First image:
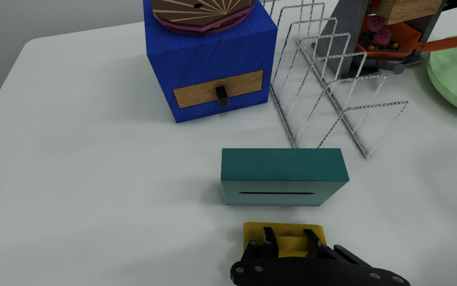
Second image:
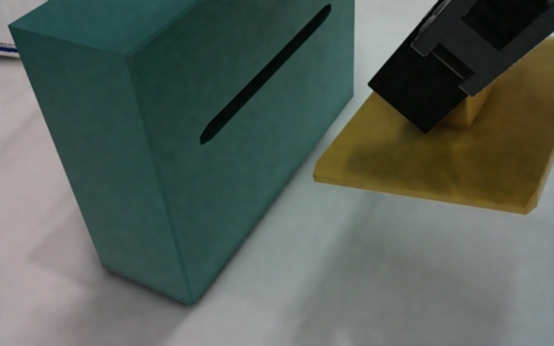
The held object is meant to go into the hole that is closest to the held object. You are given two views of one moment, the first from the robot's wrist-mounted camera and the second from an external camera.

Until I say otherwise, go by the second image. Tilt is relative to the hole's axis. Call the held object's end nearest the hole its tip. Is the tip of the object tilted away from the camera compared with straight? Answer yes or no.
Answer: yes
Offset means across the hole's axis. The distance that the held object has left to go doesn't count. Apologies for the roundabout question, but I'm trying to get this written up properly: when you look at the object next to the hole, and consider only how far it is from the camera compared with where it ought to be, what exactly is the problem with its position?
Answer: It's too far from the camera
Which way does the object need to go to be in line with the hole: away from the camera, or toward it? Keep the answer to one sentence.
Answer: It needs to go toward the camera.
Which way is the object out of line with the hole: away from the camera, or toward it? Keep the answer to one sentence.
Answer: It is out of line away from the camera.
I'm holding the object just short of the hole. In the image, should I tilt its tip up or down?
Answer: Up
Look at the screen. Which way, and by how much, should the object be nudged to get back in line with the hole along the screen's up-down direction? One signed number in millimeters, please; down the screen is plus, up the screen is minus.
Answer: -2.5 mm
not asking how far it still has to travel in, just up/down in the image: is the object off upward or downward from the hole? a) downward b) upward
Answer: a
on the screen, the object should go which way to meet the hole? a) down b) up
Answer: b
